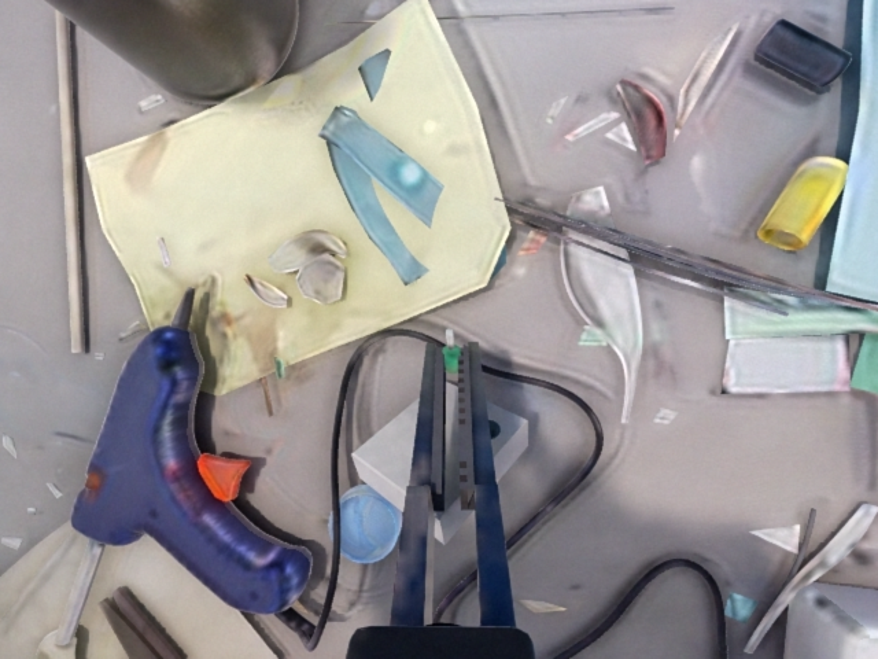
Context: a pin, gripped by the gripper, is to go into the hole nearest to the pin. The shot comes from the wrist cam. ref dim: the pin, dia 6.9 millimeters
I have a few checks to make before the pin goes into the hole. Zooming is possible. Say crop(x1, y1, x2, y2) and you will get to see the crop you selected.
crop(410, 310, 560, 460)
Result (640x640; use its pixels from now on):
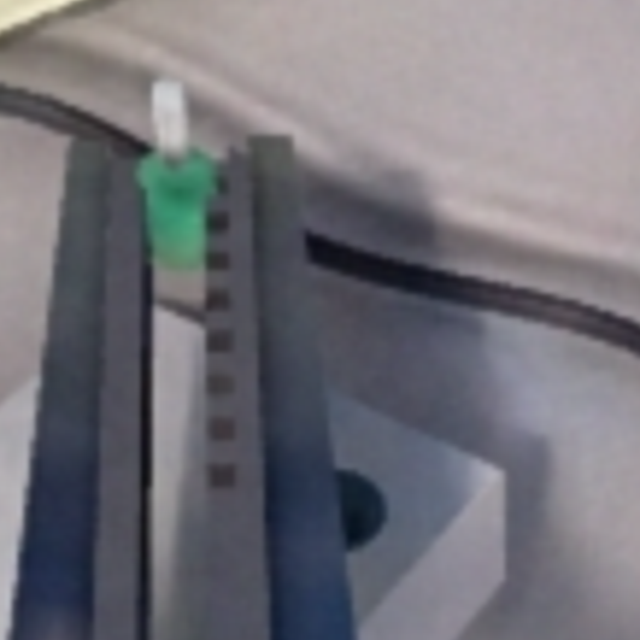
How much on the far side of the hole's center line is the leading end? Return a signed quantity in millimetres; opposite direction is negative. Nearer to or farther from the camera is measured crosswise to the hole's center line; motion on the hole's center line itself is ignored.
6
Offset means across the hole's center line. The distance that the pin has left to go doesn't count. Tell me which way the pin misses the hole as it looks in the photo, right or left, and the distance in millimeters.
Left, 10 millimeters
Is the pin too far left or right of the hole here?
left
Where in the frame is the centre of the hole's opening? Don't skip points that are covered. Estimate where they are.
(328, 510)
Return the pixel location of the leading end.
(185, 250)
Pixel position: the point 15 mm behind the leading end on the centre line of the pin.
(169, 102)
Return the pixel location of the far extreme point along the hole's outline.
(322, 476)
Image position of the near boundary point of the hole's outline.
(333, 546)
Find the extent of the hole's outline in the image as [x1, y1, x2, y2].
[281, 476, 375, 546]
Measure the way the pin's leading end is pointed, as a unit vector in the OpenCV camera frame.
[0.10, 0.84, 0.53]
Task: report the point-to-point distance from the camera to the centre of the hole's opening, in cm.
16.6 cm
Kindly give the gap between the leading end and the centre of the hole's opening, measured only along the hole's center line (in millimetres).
26 mm
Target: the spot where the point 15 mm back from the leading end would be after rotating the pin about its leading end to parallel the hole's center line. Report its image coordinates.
(164, 104)
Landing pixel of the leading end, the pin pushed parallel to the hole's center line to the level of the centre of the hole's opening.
(215, 471)
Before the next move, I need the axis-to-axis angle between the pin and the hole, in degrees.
1.5°
